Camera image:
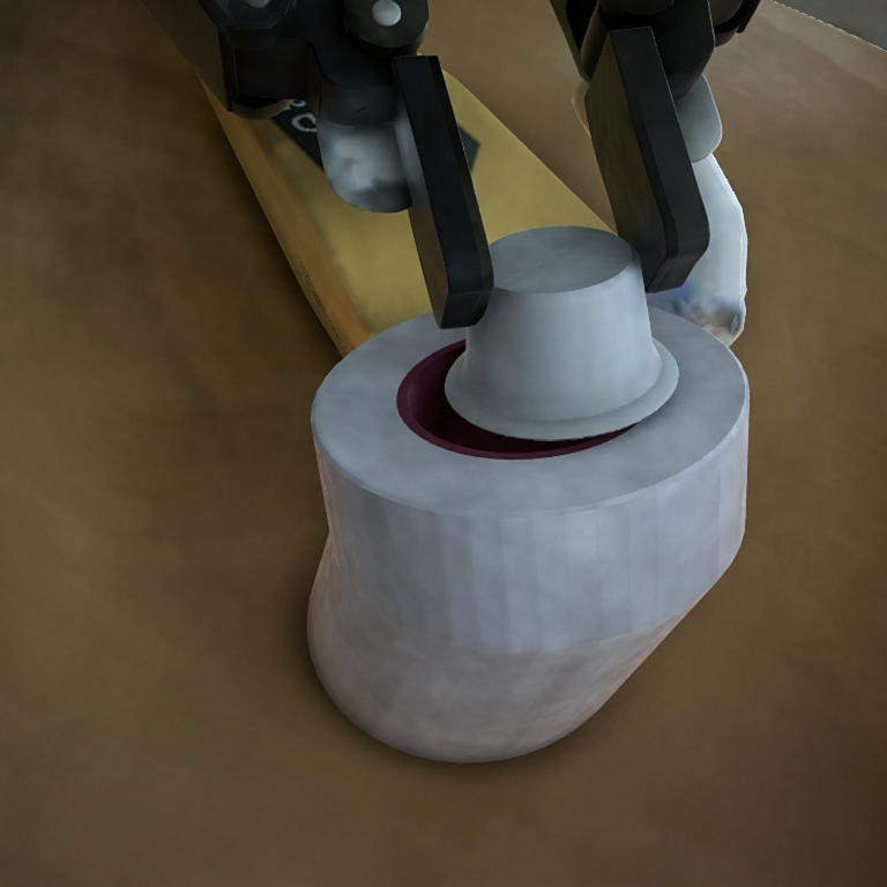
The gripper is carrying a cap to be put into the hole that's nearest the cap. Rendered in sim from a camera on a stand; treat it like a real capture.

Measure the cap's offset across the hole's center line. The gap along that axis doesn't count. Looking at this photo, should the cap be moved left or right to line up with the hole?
It should be moved left.
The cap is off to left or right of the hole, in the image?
Right
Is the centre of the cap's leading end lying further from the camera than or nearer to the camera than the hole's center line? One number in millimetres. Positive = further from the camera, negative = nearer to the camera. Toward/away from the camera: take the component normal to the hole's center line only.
0.7
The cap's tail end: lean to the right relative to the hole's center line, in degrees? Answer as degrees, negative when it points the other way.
-1
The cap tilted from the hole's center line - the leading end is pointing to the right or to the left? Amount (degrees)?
Right, 1°
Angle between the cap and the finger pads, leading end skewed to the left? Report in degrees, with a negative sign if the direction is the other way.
-1
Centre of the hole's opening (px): (526, 388)
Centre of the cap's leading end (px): (560, 379)
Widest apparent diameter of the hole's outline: 239 px
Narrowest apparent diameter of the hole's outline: 120 px
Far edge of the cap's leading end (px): (555, 325)
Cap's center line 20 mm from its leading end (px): (552, 271)
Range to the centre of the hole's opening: 22.0 cm
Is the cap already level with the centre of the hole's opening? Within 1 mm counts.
Yes
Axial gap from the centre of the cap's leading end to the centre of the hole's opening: 0.8 mm
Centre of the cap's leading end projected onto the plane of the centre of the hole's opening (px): (560, 383)
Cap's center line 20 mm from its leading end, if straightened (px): (554, 270)
